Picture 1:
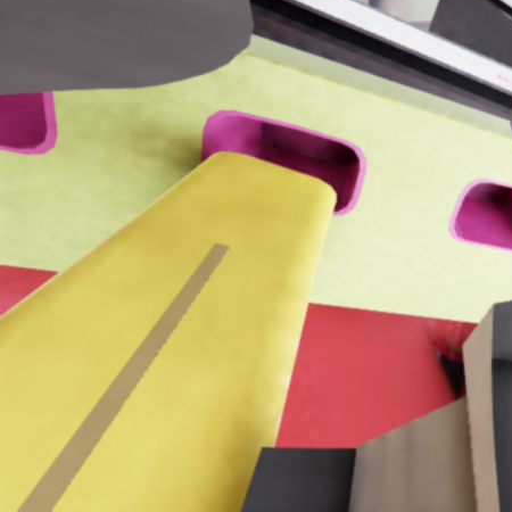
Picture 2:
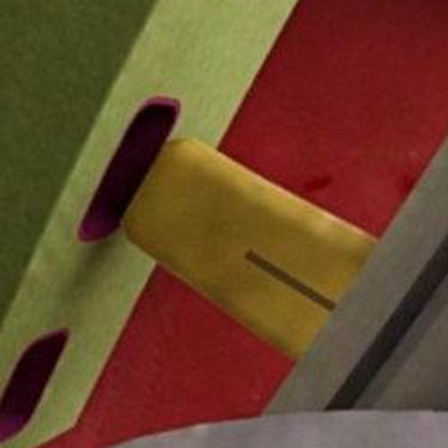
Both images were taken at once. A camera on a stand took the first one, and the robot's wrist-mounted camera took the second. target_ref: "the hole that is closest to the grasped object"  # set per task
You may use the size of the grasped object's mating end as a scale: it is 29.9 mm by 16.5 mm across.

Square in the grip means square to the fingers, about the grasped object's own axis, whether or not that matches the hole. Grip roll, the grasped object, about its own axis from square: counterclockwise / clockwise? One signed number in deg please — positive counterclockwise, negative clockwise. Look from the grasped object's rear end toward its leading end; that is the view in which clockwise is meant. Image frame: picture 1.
-8
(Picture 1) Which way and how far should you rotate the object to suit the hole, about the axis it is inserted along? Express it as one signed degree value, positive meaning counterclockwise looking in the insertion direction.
+6°
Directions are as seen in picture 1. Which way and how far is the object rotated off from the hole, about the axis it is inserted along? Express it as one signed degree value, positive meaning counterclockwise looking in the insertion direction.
-6°
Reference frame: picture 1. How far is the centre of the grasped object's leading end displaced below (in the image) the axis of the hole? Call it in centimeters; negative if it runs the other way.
0.24
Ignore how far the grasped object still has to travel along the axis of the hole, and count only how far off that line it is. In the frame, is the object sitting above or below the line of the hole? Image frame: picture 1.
Below
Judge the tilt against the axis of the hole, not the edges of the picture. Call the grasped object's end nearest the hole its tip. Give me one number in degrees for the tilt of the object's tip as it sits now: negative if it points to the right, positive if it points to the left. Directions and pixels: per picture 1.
-6°
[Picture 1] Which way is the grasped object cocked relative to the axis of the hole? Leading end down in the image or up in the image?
up
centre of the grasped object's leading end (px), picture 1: (279, 183)
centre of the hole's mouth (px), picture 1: (287, 167)
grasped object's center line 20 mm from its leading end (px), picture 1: (239, 244)
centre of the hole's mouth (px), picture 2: (129, 170)
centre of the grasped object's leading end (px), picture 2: (148, 180)
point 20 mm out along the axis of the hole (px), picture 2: (200, 218)
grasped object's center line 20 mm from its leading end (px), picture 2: (222, 229)
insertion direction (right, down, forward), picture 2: [-0.84, -0.50, 0.22]
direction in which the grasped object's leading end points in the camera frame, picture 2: [-0.85, -0.53, 0.02]
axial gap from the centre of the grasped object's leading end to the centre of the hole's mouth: 0.40 cm
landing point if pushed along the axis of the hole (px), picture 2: (134, 171)
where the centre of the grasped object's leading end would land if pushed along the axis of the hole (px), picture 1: (284, 176)
